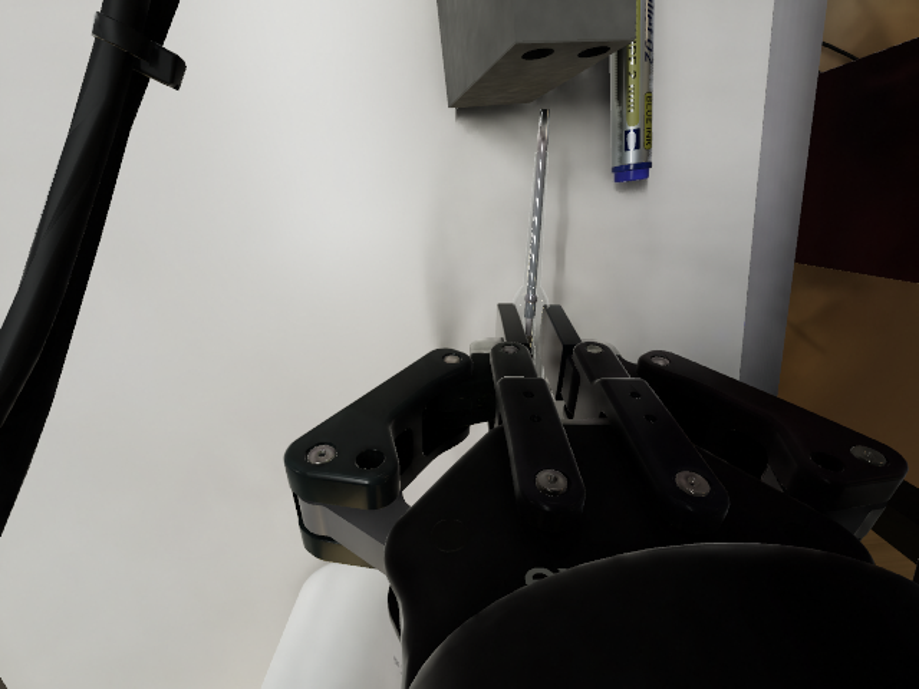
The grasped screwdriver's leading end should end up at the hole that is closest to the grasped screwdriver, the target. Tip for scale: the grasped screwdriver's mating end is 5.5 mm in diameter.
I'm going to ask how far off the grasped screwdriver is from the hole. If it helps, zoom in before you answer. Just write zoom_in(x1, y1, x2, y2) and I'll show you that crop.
zoom_in(430, 0, 660, 230)
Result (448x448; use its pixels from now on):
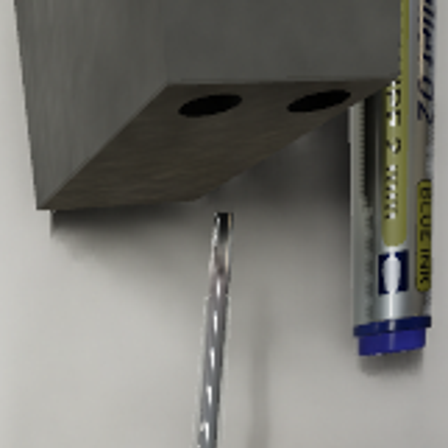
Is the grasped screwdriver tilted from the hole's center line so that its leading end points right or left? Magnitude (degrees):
Right, 7.6°
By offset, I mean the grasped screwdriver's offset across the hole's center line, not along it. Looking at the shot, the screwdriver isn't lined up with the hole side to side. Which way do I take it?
Left
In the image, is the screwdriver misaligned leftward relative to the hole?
No
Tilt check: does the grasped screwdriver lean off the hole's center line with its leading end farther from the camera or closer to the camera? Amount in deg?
Farther, 3.9°
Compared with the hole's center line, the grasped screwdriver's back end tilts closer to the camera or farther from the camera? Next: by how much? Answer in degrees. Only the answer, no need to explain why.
Closer, 3.9°
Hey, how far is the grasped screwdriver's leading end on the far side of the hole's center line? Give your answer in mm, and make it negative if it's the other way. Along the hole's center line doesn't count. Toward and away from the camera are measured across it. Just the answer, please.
2
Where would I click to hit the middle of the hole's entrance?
[210, 105]
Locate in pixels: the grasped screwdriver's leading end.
[224, 213]
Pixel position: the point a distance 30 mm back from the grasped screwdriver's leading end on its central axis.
[211, 391]
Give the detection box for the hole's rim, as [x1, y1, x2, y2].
[178, 93, 242, 116]
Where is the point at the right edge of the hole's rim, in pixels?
[242, 99]
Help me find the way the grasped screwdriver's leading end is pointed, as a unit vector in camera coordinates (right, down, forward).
[0.03, -0.96, -0.27]
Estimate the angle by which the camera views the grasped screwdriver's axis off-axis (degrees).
76.6°
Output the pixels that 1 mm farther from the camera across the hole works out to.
1.8
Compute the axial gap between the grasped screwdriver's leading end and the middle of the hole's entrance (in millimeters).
16 mm
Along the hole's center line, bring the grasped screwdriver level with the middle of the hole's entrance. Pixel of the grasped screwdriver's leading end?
[219, 107]
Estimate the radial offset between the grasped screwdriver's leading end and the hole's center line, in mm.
3 mm
